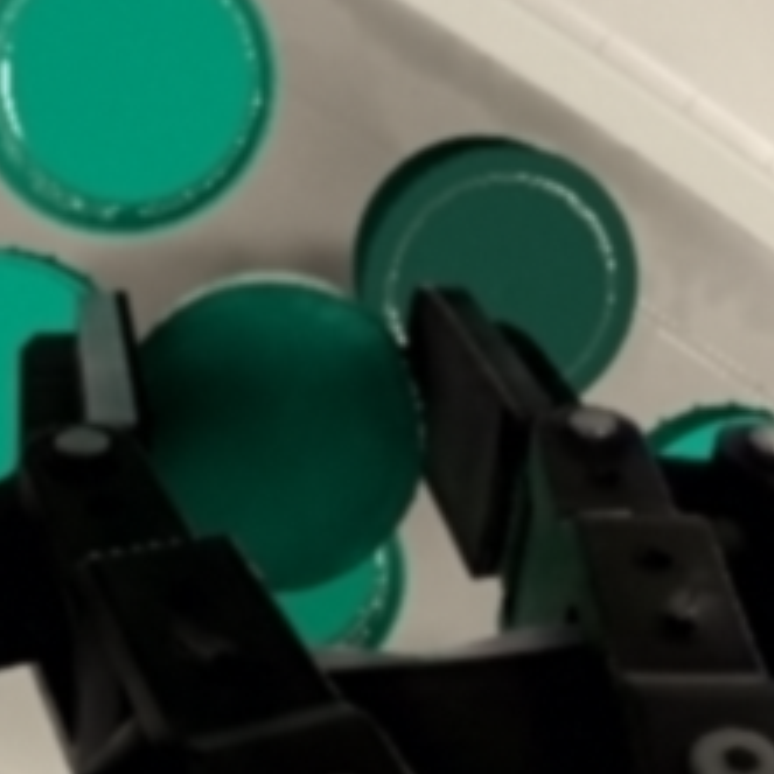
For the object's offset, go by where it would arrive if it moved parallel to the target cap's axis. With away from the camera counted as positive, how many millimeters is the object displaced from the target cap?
-25.9 mm
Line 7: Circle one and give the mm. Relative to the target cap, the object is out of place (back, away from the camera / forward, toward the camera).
Forward, toward the camera, 25.9 mm
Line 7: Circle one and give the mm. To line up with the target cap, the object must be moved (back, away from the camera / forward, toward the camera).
Back, away from the camera, 25.9 mm
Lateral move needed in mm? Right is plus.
-1.0 mm
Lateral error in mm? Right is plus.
1.0 mm
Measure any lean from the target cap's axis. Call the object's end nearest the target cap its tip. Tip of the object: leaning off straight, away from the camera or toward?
Away
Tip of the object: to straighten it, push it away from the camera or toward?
Toward
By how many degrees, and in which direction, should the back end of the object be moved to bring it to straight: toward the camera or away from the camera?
8°, away from the camera
